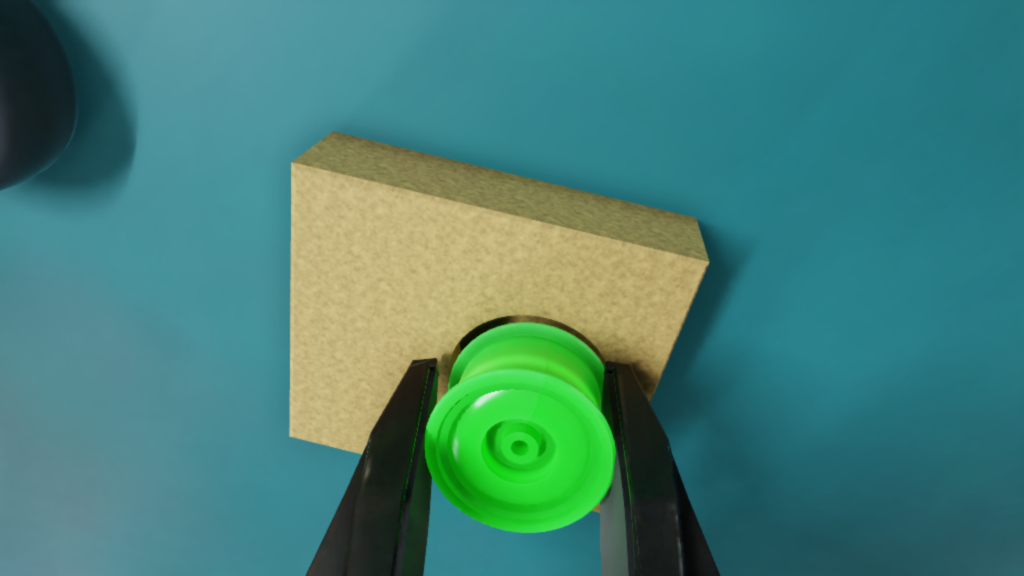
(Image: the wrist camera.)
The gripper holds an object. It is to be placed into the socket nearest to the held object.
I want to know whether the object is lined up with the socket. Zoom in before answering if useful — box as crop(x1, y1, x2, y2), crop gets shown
crop(340, 226, 690, 576)
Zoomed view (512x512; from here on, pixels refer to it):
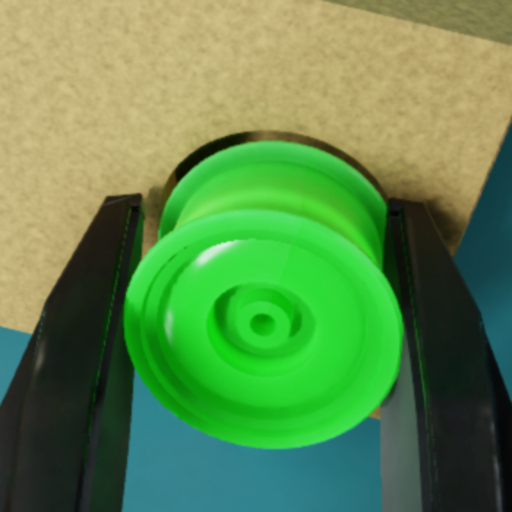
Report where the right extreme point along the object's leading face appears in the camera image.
(397, 272)
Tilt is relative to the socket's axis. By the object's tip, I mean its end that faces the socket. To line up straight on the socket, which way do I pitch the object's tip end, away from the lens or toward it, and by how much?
Toward the lens, 10°
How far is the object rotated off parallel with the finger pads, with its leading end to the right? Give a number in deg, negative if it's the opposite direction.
5
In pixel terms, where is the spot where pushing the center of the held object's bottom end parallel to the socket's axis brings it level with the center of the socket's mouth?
(280, 233)
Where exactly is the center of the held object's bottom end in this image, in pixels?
(277, 249)
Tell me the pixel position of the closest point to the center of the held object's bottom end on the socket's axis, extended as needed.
(272, 247)
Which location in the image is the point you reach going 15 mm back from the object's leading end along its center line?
(265, 311)
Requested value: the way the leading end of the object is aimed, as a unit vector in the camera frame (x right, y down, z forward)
[0.13, -0.35, 0.93]
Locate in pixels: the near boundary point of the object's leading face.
(296, 141)
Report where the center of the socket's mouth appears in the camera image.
(275, 231)
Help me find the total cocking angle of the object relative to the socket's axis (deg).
10
